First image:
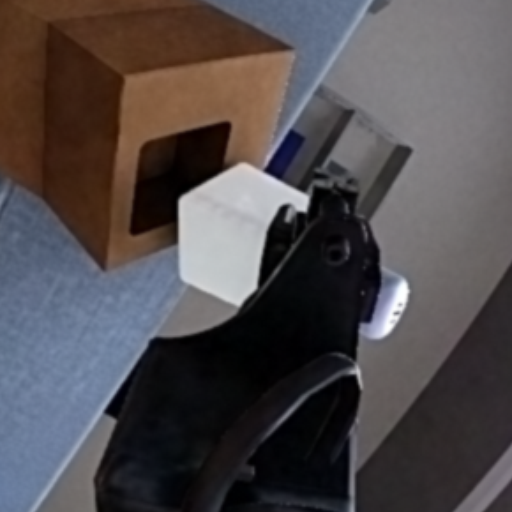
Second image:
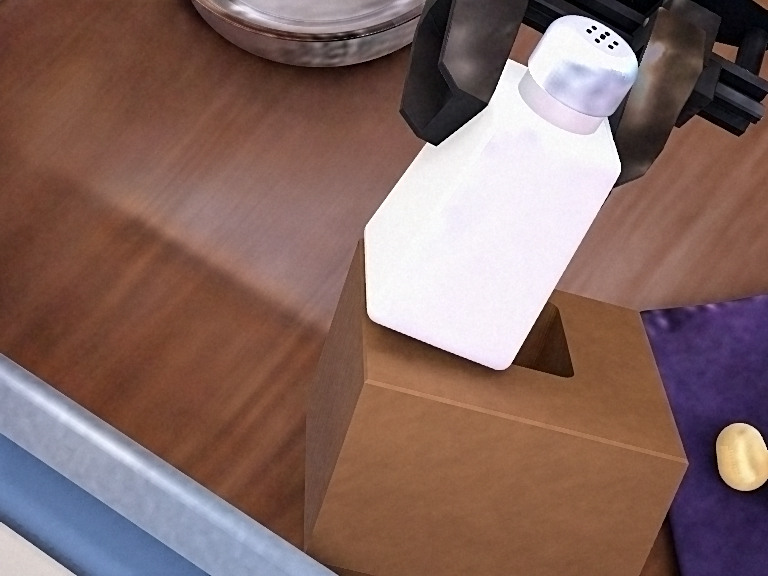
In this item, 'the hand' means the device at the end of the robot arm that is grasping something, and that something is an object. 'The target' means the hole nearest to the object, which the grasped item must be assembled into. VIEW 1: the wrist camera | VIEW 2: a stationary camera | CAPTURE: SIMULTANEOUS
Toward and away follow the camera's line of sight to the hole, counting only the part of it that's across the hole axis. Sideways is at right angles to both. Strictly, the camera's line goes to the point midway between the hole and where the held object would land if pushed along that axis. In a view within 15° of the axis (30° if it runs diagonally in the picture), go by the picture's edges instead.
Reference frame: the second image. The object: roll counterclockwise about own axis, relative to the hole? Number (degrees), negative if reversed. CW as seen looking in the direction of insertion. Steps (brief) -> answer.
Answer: Across its leading end, its midline runs from [362, 276] to [498, 329]
Matched to the hole, that would run from [362, 273] to [498, 332]
So it's rolled about 4° counterclockwise
So: 4
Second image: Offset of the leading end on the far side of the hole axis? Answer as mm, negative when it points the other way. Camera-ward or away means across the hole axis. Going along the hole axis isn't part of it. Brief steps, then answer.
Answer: The second image: leading end at [431, 303], hole at [490, 320]
The first image: leading end at [209, 218], hole at [180, 178]
Let g be the gap along the axis, d the offset away from the second image's camera, and s the offset to the right in the second image
s ≈ -14.2 mm
In the second image it looks -1.0 mm out along the axis: 0.91 g + 0.42 d + 0.01 s = -1.0
In the first image it looks 17.3 mm out along the axis: 0.79 g - 0.52 d - 0.32 s = 17.3
Solving: g = 6.1 mm, d = -15.3 mm
So: -15.3
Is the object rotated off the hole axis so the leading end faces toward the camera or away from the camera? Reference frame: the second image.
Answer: away
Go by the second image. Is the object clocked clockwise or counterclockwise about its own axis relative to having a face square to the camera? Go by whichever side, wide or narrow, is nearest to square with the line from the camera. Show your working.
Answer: Across its leading end, its midline runs from [362, 276] to [498, 329]
Square to the camera, that would run from [366, 261] to [496, 345]
So it's rolled about 22° counterclockwise
So: counterclockwise
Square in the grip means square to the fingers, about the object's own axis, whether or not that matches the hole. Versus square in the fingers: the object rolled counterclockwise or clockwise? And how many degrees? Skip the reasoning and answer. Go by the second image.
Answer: counterclockwise, 7°
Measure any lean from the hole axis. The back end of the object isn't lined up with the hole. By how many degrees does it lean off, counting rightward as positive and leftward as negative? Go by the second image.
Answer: +11°
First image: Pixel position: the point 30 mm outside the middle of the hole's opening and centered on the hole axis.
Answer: [239, 229]
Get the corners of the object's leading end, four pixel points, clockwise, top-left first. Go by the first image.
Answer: [174, 195], [242, 159], [238, 237], [176, 279]
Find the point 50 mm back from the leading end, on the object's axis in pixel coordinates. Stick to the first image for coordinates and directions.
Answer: [327, 277]
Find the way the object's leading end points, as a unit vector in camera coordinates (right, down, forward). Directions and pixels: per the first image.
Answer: [-0.74, -0.38, 0.56]
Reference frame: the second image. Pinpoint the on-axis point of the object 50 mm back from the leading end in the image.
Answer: [541, 133]
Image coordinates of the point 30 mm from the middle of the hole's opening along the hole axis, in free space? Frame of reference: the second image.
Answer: [532, 209]
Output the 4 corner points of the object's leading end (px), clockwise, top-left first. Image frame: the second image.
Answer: [360, 231], [492, 284], [504, 377], [364, 323]
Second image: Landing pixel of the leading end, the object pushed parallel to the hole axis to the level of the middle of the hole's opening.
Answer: [423, 326]
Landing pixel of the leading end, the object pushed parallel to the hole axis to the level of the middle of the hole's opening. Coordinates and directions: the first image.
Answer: [199, 209]
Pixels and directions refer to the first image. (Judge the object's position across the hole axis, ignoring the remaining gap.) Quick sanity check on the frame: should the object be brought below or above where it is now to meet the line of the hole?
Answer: Above
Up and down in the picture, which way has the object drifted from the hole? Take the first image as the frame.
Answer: Down
